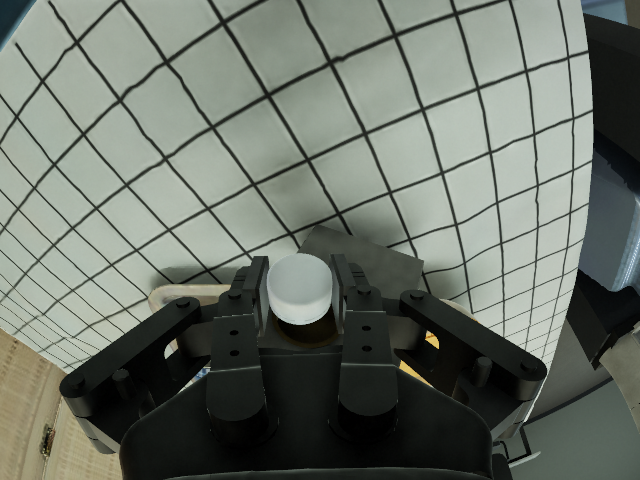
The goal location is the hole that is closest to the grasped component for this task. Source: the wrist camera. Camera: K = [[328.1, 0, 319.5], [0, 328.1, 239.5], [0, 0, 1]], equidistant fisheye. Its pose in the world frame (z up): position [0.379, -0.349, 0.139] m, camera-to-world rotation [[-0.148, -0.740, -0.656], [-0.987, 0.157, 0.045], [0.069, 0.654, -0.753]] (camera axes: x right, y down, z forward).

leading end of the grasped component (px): [300, 297]
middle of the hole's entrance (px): [308, 316]
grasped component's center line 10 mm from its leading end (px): [299, 285]
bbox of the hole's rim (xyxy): [276, 292, 339, 343]
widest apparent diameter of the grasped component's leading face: 62 px
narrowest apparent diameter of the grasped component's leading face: 52 px
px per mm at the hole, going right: 1.9
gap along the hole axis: 13.0 mm
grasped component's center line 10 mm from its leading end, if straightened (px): [301, 284]
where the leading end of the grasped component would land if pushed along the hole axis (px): [298, 313]
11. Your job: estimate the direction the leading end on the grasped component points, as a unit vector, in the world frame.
[-0.98, 0.17, -0.10]
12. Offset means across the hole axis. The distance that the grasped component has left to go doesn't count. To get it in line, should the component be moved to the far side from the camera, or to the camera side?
To the camera side, 1.3 mm.
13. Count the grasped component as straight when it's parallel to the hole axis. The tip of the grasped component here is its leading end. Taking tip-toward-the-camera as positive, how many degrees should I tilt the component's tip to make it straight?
7 degrees
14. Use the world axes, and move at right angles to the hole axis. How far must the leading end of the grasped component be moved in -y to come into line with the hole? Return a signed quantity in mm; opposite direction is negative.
5.0
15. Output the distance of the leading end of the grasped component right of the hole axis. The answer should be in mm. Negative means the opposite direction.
-5.4
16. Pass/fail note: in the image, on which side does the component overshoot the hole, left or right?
Left
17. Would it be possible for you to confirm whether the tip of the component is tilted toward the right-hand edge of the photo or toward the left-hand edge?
It is tilted toward the right-hand edge.
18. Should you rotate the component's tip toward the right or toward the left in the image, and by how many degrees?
Toward the left, 5°
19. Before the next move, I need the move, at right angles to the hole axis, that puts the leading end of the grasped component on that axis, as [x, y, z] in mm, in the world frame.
[-1.4, -5.0, 2.1]
